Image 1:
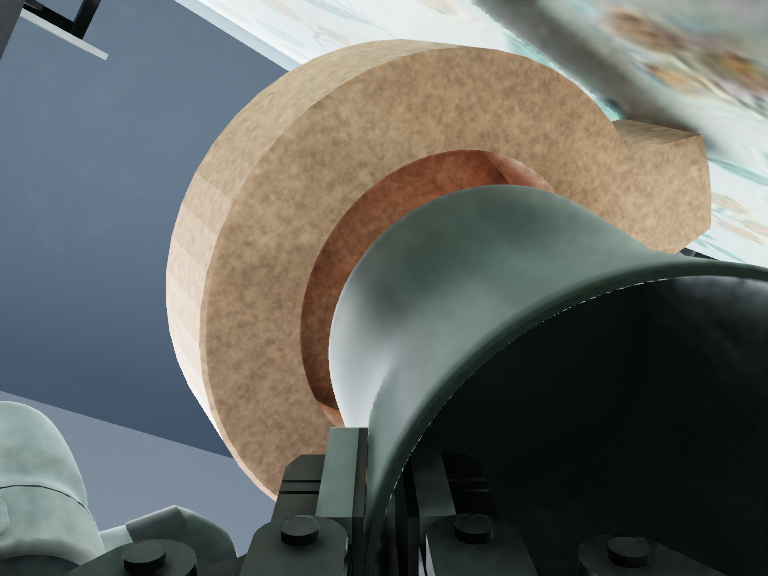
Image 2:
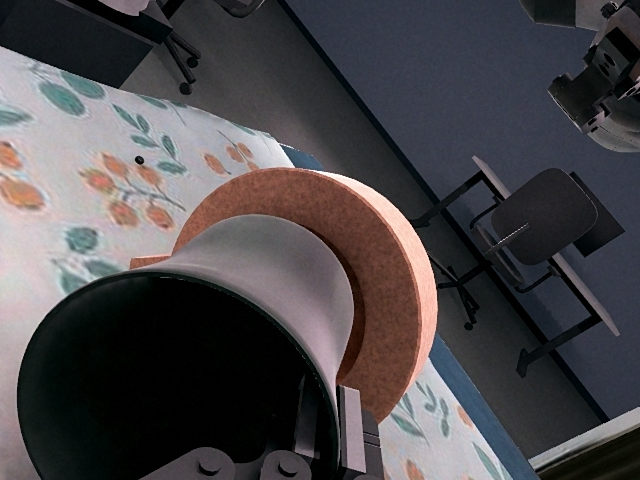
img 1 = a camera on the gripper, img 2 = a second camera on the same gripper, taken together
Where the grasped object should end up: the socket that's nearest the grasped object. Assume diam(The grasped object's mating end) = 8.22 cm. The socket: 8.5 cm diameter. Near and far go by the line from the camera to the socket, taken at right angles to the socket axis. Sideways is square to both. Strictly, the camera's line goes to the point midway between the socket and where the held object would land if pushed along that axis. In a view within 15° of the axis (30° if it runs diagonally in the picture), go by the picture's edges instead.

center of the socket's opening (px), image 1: (451, 311)
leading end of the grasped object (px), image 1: (490, 344)
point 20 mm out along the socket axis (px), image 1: (493, 337)
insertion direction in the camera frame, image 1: [-0.44, -0.30, 0.84]
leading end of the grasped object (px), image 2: (261, 304)
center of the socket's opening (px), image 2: (279, 311)
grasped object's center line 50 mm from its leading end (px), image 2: (225, 355)
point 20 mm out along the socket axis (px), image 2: (257, 320)
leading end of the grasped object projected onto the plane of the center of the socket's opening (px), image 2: (276, 299)
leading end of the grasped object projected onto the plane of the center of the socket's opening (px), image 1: (461, 326)

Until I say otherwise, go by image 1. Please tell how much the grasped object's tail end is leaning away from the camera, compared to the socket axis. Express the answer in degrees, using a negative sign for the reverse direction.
-16

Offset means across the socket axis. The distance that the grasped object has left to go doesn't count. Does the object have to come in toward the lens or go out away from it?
in

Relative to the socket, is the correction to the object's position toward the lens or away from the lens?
Toward the lens

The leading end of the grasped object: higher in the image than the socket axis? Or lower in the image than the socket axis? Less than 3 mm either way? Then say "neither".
neither

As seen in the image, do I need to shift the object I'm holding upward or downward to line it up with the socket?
upward

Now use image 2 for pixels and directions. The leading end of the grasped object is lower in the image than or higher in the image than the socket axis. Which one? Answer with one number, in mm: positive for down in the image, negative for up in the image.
-5.8

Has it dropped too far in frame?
No
